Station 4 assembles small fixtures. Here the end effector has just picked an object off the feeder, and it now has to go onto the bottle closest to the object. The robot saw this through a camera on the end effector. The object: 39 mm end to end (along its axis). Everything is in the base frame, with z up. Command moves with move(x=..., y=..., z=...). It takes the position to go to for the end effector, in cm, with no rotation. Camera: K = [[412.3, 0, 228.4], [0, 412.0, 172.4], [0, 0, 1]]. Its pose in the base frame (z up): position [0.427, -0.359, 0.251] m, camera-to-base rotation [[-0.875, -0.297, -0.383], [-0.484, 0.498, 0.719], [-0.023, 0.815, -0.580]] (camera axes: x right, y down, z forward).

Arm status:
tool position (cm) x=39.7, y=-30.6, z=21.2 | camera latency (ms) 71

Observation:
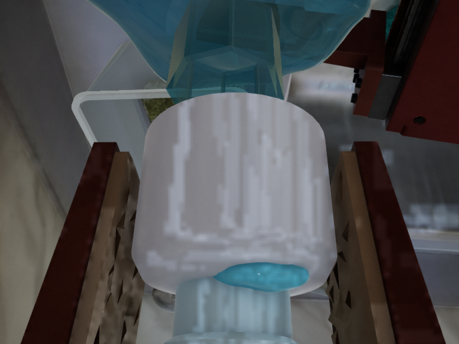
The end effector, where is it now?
x=39.7, y=-30.6, z=21.2
